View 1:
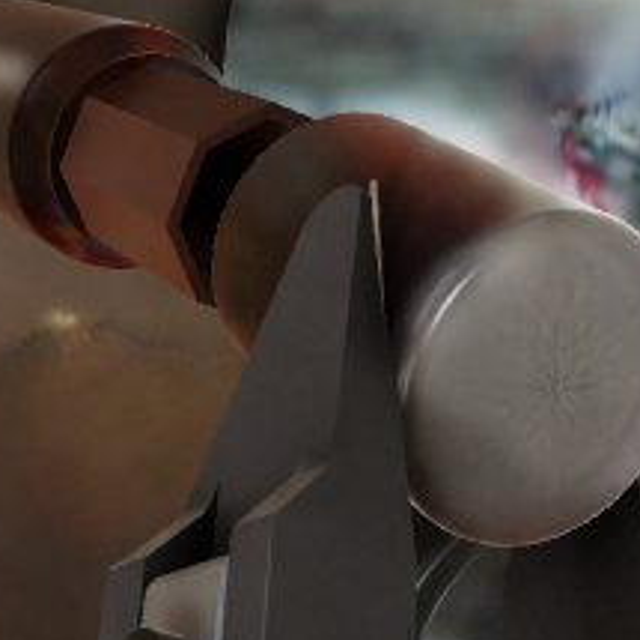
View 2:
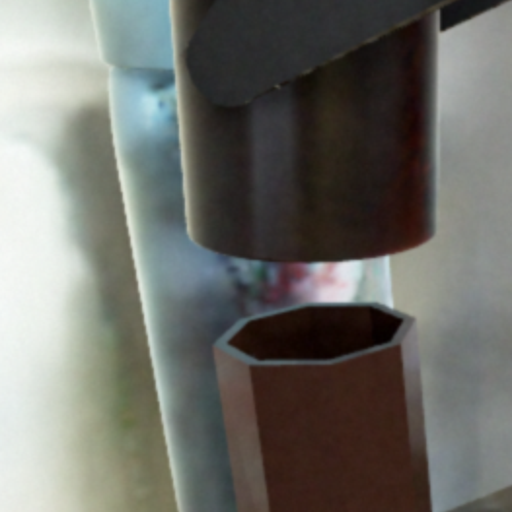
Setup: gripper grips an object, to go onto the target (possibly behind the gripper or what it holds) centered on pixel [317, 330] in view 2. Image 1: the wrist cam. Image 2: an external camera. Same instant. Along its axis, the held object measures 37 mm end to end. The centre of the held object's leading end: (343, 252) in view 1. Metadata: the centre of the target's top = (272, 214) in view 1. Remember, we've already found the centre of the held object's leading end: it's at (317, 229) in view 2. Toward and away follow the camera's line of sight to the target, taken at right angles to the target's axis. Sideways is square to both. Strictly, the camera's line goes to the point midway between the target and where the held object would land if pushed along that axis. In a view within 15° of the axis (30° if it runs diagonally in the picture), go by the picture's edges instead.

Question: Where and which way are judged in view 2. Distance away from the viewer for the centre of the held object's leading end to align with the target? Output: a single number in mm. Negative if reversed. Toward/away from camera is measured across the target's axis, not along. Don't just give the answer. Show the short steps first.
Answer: View 2: leading end at (317, 229), target at (317, 330)
View 1: leading end at (343, 252), target at (272, 214)
Let g be the gap along the axis, d the offset away from view 2's camera, and s the offset to the right in view 2
s ≈ 1.3 mm
In view 2 it looks 12.3 mm out along the axis: 0.94 g + 0.33 d = 12.3
In view 1 it looks 8.1 mm out along the axis: 0.49 g + 0.81 d + 0.34 s = 8.1
Solving: g = 12.4 mm, d = 2.0 mm
Answer: -2.0
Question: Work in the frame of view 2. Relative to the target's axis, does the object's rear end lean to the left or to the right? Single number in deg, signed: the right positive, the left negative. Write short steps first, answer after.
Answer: Leading end at (317, 229)
10 mm back along its center line: (313, 148)
If it were straight, that would be at (308, 148)
The difference has a component of 5.1 px to the right
At about 8.82 px/mm, that's 5.1 / 8.82 = 0.6 mm
Its rear end leans asin(0.6 / 10) = 3° that way, so its leading end points to the left
Answer: 3
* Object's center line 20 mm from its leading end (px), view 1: (444, 315)
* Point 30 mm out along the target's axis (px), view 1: (418, 283)
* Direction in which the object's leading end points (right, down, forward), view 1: [-0.47, -0.26, 0.84]
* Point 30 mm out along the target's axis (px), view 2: (289, 85)
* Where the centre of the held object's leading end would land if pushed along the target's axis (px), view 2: (327, 324)
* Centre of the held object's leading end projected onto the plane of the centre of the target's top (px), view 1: (288, 226)
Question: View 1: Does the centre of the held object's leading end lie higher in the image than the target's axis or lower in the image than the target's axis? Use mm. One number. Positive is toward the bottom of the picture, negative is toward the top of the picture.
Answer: 0.4
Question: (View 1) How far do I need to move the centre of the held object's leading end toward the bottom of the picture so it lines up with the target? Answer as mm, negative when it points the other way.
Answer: -0.4
